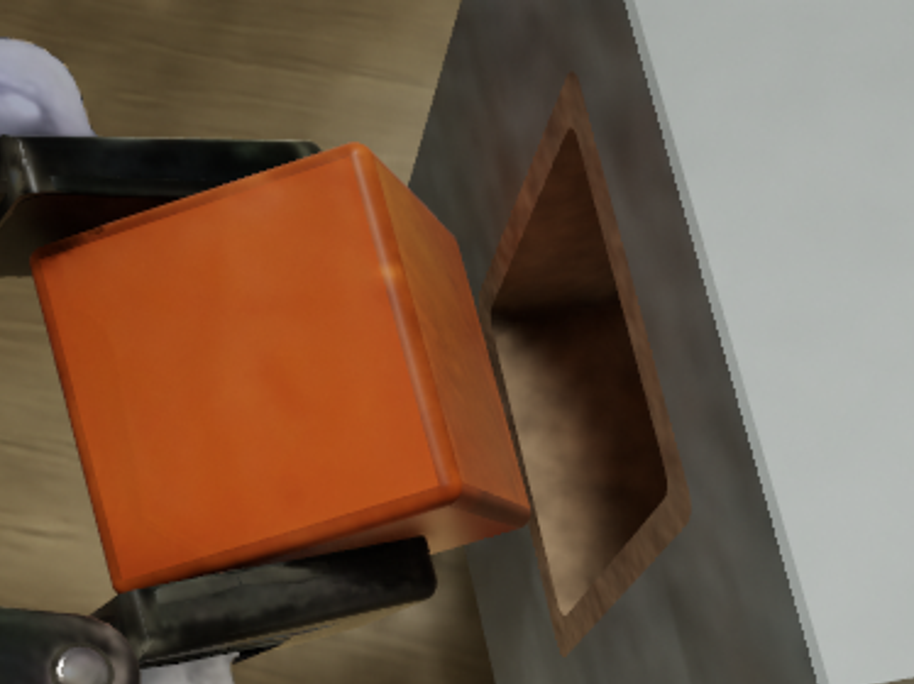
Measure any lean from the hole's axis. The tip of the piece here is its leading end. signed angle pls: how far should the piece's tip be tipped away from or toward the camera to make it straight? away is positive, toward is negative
+26°
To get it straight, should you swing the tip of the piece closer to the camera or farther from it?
farther
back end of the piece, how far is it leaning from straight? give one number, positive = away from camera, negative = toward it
+26°
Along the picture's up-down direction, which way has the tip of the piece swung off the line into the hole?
Upward
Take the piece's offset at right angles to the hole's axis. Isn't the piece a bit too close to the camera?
No
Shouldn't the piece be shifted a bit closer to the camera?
Yes
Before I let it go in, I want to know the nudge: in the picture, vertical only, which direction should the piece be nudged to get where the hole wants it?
Down
